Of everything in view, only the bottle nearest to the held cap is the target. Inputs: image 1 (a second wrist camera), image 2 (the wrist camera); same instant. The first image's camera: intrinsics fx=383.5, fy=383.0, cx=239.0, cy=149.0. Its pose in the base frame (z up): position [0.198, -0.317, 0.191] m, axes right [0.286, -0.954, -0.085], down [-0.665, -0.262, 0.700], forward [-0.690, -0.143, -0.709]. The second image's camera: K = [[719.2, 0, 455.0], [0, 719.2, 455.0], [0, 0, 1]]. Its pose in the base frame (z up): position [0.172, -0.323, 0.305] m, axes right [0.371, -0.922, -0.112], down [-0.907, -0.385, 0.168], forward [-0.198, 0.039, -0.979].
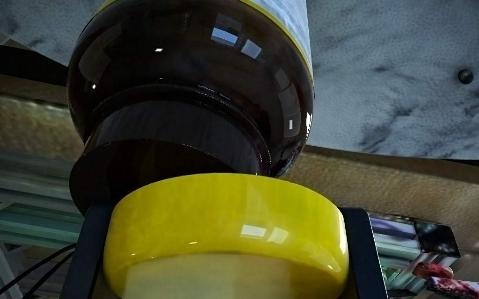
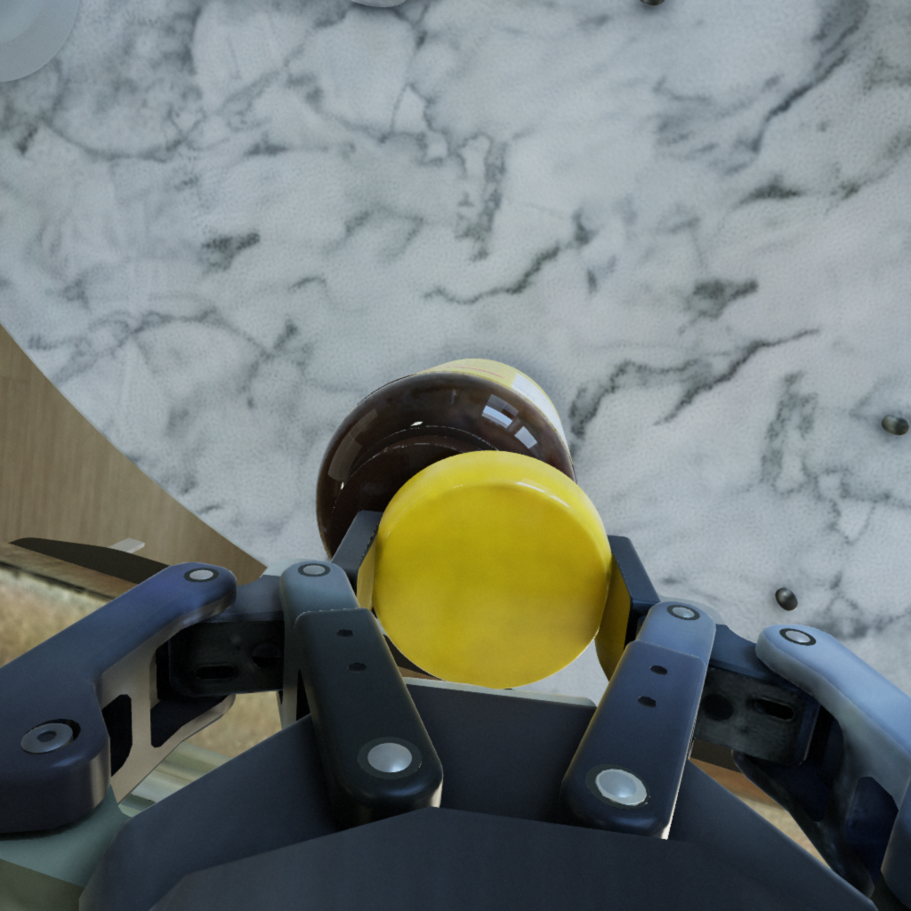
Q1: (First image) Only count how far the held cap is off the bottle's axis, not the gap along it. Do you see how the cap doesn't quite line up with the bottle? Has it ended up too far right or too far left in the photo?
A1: It's ended up too far right.

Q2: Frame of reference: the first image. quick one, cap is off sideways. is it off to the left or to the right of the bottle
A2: to the right

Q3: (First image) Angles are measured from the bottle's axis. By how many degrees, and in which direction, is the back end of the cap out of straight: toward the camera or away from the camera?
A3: 9°, away from the camera

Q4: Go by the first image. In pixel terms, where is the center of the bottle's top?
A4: (164, 208)

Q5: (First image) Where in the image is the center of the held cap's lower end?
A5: (228, 232)

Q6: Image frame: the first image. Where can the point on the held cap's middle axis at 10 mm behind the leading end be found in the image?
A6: (226, 272)

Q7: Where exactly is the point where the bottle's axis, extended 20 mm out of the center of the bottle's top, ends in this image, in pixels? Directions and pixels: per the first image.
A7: (144, 281)

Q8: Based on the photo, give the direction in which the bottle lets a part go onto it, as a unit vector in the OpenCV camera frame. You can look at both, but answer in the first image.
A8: [0.09, -0.70, 0.71]

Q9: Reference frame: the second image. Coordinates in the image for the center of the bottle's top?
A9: (424, 541)

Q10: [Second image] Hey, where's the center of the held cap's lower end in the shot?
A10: (490, 560)

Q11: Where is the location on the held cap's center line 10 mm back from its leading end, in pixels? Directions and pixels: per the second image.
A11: (489, 581)

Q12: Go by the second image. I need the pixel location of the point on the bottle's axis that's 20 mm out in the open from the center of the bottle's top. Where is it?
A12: (410, 566)

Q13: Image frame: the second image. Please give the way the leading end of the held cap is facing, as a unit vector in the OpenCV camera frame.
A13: [0.06, -0.33, 0.94]

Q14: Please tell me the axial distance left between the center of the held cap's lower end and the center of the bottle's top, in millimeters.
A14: 5.1

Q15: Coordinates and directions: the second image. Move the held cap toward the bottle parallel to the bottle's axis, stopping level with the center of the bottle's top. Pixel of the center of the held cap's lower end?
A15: (491, 554)

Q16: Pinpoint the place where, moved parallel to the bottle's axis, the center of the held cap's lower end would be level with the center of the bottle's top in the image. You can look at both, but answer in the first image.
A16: (230, 215)
